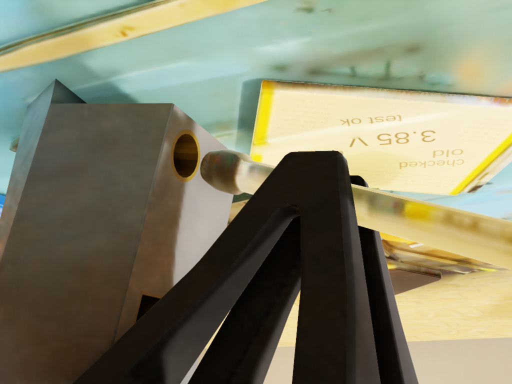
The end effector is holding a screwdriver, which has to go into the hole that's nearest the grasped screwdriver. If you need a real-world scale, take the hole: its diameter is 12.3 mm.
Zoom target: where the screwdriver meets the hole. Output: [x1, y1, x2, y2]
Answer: [130, 100, 280, 250]
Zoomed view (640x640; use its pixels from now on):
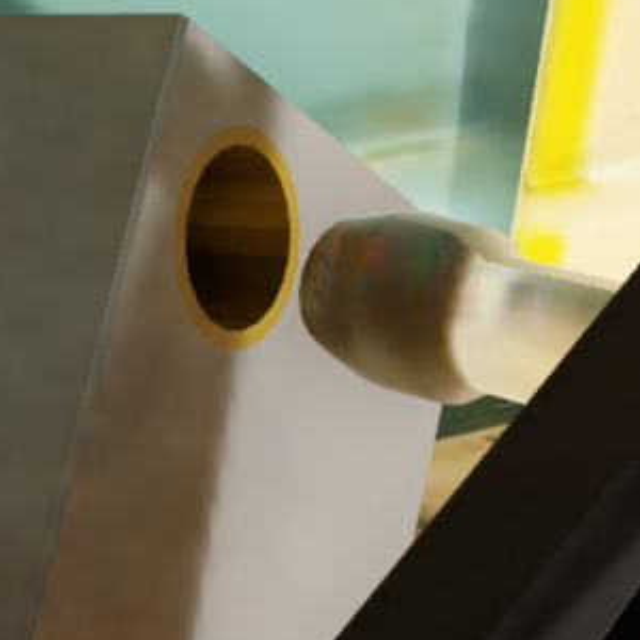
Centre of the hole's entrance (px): [239, 238]
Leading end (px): [351, 285]
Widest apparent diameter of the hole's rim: 187 px
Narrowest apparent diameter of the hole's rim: 105 px
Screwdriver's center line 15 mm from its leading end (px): [519, 329]
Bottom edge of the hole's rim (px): [235, 331]
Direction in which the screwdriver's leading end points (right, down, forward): [-0.72, -0.21, 0.66]
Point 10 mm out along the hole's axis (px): [370, 244]
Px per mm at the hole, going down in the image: 15.2
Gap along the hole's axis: 8.9 mm
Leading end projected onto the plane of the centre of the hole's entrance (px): [235, 279]

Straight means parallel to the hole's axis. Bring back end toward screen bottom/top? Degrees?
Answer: Toward screen top, 7.7°

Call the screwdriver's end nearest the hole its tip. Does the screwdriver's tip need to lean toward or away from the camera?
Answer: It needs to lean toward the camera.
